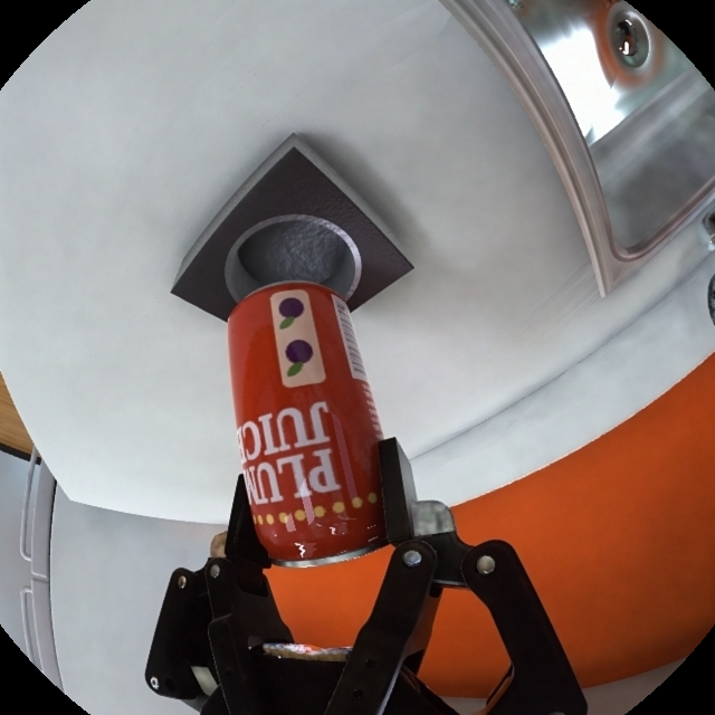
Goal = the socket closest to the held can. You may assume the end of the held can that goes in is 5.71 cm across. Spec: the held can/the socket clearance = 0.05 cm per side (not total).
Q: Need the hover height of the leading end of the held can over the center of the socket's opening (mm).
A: 9.1 mm

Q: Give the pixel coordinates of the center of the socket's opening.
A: (293, 276)

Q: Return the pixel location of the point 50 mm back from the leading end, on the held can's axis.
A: (305, 415)

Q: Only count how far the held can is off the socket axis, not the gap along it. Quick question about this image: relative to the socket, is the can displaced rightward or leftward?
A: It's displaced leftward.

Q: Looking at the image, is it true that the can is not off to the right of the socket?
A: Yes

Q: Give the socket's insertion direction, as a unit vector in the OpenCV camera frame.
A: [-0.18, -0.79, 0.59]

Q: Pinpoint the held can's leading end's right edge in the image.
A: (337, 305)

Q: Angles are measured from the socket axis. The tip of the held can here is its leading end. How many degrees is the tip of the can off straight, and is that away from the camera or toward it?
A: 13°, toward the camera

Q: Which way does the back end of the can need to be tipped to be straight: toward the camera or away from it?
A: The back end needs to be tipped toward the camera.

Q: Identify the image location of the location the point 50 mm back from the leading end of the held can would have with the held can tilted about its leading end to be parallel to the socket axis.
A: (291, 406)

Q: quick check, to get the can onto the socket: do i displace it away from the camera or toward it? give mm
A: toward the camera, 14.0 mm

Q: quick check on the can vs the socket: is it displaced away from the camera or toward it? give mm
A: away from the camera, 14.0 mm

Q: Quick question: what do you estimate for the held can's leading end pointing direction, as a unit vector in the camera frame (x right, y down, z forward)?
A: [-0.24, -0.90, 0.37]

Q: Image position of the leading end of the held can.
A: (286, 311)

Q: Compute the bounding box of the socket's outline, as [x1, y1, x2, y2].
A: [231, 220, 355, 320]

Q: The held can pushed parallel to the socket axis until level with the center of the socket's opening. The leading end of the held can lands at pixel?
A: (286, 299)
